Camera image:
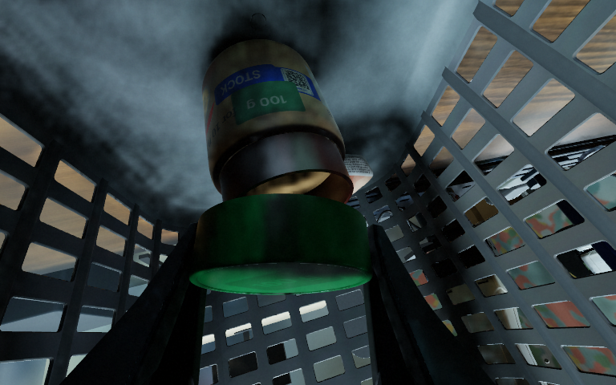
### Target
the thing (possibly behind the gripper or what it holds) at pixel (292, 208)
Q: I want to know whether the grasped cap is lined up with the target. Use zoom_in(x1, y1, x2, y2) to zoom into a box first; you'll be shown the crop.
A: zoom_in(150, 60, 470, 380)
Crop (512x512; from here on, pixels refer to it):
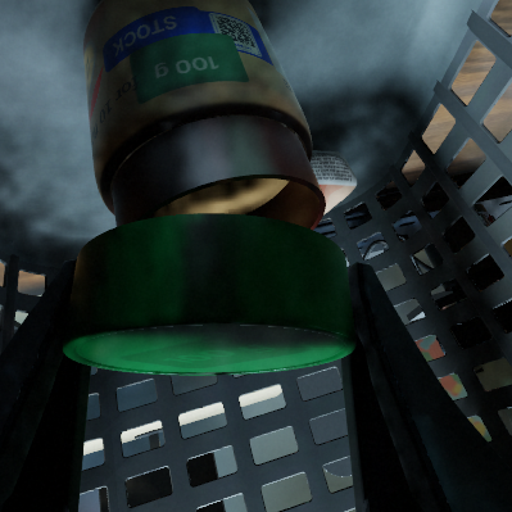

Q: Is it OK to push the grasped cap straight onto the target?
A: Not yet. Swing the grasped cap's tail end 14° right, pivoting on its leading end. Shift the grasped cap 5.9 mm right and 4.6 mm farther from the camera. Then push it straight on.
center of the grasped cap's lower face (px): (215, 274)
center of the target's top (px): (227, 236)
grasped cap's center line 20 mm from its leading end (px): (214, 354)
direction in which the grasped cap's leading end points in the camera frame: [-0.03, -0.87, 0.48]
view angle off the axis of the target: 65°
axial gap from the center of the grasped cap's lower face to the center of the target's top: 11.8 mm
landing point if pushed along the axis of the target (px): (205, 235)
